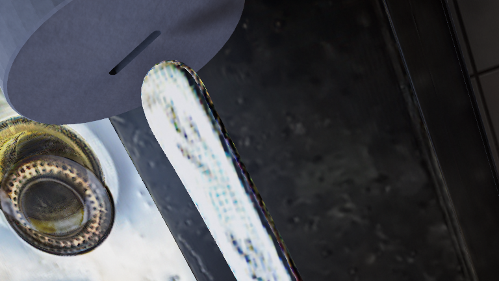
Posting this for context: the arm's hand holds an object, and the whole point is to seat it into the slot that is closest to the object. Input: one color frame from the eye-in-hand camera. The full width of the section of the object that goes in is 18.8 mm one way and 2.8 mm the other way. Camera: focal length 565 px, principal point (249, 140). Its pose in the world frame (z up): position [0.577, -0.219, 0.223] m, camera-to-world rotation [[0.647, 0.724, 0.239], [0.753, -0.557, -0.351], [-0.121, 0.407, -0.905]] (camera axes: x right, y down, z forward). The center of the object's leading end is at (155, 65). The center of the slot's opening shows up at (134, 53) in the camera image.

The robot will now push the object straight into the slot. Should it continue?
Not yet. Tilt the object's rear end 5° toward the viewer, pivoting on its leading end. Shift the object 3.2 mm to the left and 3.8 mm away from the viewer. Then slide it straight in.
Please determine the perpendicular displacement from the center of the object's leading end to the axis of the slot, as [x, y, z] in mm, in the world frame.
[1.0, -4.5, -1.7]
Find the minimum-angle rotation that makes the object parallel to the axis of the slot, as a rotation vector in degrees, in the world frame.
[-2, -4, 3]
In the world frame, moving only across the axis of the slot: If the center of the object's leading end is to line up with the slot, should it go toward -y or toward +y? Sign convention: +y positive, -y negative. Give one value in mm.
-4.5
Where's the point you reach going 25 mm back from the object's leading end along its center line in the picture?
(199, 148)
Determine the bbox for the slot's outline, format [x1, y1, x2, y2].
[109, 30, 161, 74]
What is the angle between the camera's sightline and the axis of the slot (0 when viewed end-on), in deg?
62°
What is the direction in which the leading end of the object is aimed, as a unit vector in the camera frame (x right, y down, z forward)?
[-0.47, -0.86, 0.18]
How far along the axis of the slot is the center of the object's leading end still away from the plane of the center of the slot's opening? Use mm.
7.8 mm
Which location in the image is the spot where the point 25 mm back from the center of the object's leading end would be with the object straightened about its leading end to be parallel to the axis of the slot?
(200, 144)
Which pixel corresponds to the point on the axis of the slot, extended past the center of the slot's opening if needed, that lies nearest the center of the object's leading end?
(147, 76)
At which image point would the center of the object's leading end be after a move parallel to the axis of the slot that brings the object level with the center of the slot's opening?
(142, 41)
